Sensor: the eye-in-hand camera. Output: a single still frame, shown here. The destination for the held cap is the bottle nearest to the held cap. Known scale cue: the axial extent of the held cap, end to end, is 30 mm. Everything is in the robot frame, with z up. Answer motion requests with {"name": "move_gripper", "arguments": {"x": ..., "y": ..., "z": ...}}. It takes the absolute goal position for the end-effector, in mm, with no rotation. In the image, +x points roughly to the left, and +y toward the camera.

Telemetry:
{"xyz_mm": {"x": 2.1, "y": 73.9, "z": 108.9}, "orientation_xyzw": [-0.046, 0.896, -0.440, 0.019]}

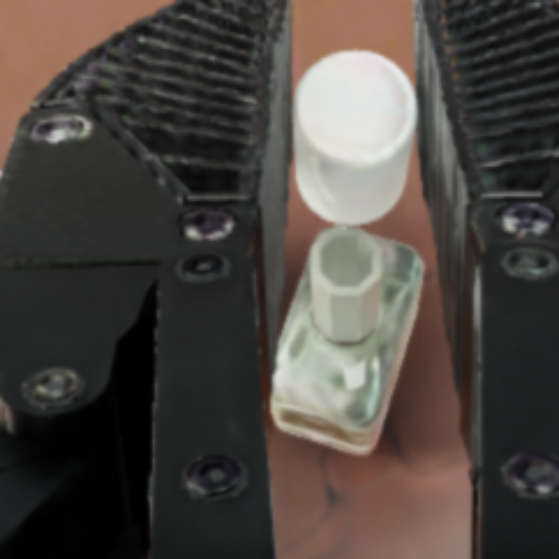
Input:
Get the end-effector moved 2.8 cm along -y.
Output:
{"name": "move_gripper", "arguments": {"x": 2.1, "y": 45.9, "z": 108.9}}

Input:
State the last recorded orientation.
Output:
[-0.046, 0.896, -0.440, 0.019]

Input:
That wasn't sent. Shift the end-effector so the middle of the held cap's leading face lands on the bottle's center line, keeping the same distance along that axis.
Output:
{"name": "move_gripper", "arguments": {"x": 2.3, "y": 79.5, "z": 108.9}}
